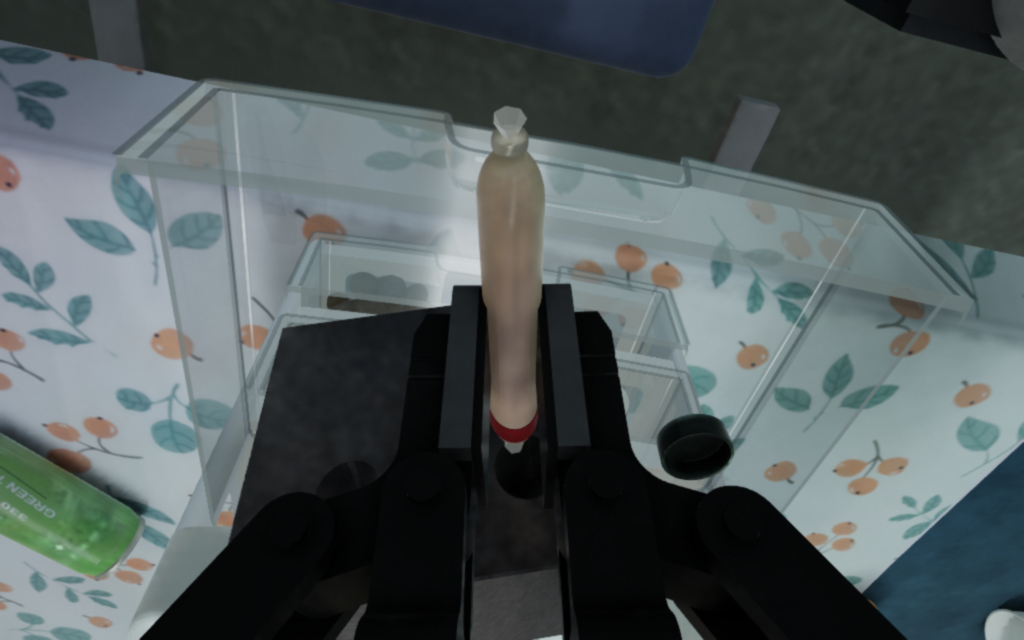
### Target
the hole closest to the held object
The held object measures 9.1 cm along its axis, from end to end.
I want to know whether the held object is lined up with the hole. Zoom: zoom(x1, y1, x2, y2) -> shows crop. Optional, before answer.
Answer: zoom(310, 240, 680, 610)
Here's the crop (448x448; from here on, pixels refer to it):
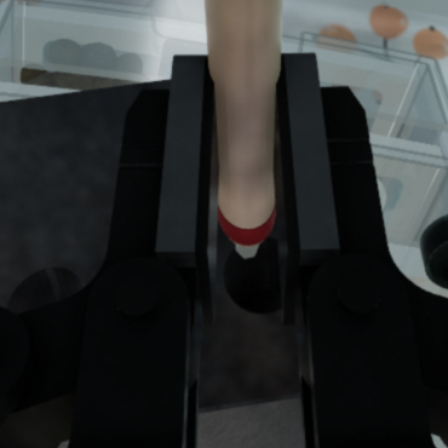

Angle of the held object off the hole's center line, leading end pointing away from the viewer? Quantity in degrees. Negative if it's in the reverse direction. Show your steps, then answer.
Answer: If it were straight, the held object would be seen about 41° from end-on
It's seen about 30° from end-on
Its back end leans 41 - 30 = 11° toward the viewer, so its leading end points away from the viewer
Final answer: +11

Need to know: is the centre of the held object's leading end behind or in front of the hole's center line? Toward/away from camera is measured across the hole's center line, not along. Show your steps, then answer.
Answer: Leading end at (247, 244), hole at (261, 273)
Gap along the axis ≈ 3.6 mm
Pushed straight in, it lands at (248, 256)
Its miss has a component of 18.3 px away from the viewer
Scale that way ≈ 3.79 px/mm
Offset = 18.3 / 3.79 = 4.8 mm
Final answer: Behind

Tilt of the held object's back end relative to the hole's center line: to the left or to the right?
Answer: Right
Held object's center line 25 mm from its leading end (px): (246, 174)
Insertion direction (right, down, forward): [0.07, 0.78, 0.62]
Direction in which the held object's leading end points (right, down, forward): [0.01, 0.66, 0.75]
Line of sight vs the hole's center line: 39°
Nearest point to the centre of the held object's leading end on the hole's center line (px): (260, 261)
